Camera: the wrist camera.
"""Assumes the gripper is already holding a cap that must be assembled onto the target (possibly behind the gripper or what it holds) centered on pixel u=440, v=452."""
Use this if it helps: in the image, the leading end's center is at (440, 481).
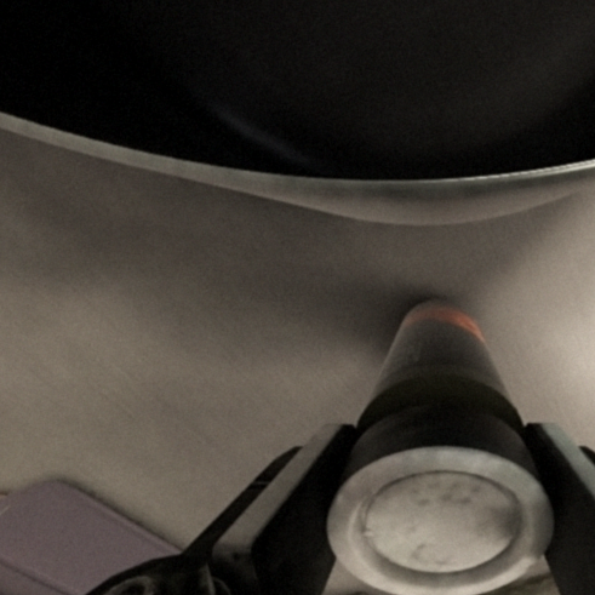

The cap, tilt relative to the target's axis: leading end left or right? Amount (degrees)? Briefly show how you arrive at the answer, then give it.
Leading end at (440, 481)
10 mm back along its center line: (440, 523)
If it were straight, that would be at (440, 522)
The difference has a component of 0.7 px right
At about 5.31 px/mm, that's 0.7 / 5.31 = 0.1 mm
Its tail end leans asin(0.1 / 10) = 1° that way, so its leading end points left
Final answer: Left, 1°
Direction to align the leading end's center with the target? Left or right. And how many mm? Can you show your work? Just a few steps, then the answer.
Leading end at (440, 481), target at (440, 452)
Gap along the axis ≈ 5.9 mm
Pushed straight on, it lands at (440, 462)
Its miss has a component of 0.1 px left
Scale that way ≈ 4.22 px/mm
Offset = 0.1 / 4.22 = 0.0 mm
Final answer: 0.0 mm
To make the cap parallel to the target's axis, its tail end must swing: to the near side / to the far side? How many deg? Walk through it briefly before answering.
If it were straight, the cap would be seen about 46° from end-on
It's seen about 47° from end-on
Its tail end leans 47 - 46 = 1° to the far side, so its leading end points to the near side
Final answer: Near side, 1°
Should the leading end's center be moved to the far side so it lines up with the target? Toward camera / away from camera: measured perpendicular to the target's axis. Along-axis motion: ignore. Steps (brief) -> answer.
Leading end at (440, 481), target at (440, 452)
Gap along the axis ≈ 5.9 mm
Pushed straight on, it lands at (440, 462)
Its miss has a component of 10.7 px to the far side
Scale that way ≈ 3.32 px/mm
Offset = 10.7 / 3.32 = 3.2 mm
Final answer: No
